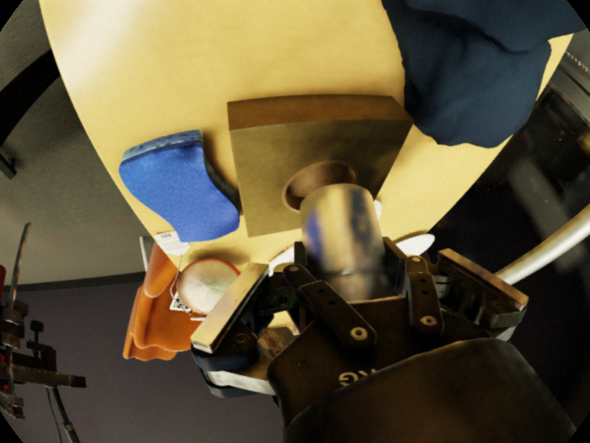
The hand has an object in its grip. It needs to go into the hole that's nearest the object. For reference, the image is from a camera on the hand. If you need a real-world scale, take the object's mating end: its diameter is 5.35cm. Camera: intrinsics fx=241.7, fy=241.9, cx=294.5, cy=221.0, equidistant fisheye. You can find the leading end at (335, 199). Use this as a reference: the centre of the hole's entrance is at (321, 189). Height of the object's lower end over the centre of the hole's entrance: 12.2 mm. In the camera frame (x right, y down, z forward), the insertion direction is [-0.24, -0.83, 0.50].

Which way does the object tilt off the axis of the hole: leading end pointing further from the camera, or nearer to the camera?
nearer
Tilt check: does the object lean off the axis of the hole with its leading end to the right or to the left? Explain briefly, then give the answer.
Leading end at (335, 199)
50 mm back along its center line: (346, 267)
If it were straight, that would be at (360, 261)
The difference has a component of 15.3 px to the left
At about 1.54 px/mm, that's 15.3 / 1.54 = 9.9 mm
Its tail end leans asin(9.9 / 50) = 11° that way, so its leading end points to the right
Answer: right
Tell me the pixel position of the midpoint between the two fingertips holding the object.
(341, 250)
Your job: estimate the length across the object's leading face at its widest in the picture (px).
66 px
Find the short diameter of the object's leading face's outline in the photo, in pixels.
30 px
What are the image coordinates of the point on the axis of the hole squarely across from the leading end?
(326, 202)
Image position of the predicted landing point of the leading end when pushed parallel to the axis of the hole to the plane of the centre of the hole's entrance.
(330, 186)
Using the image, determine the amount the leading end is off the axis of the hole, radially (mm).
7.1 mm
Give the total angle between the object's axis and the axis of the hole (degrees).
13 degrees
